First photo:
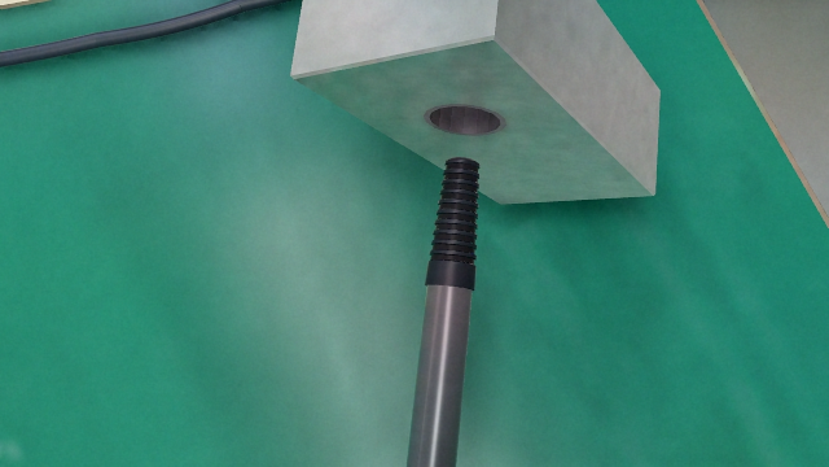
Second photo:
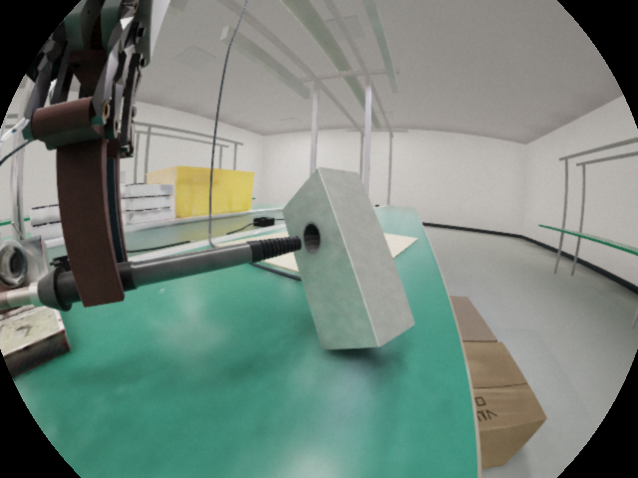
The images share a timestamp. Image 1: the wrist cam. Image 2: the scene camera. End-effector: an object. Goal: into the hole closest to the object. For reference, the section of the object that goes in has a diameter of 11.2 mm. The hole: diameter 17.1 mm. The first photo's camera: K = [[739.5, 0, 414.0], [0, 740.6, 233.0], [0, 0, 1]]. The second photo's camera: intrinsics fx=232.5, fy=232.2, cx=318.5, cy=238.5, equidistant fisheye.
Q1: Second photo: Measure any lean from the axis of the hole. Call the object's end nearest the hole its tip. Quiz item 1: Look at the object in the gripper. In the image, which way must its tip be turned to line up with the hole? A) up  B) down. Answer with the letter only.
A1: B
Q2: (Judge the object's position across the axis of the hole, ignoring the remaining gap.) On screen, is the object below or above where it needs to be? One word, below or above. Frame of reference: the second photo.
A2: below
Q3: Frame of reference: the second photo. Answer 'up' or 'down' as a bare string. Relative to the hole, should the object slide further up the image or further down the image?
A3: up
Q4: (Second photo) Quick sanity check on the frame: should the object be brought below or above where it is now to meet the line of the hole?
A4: Above
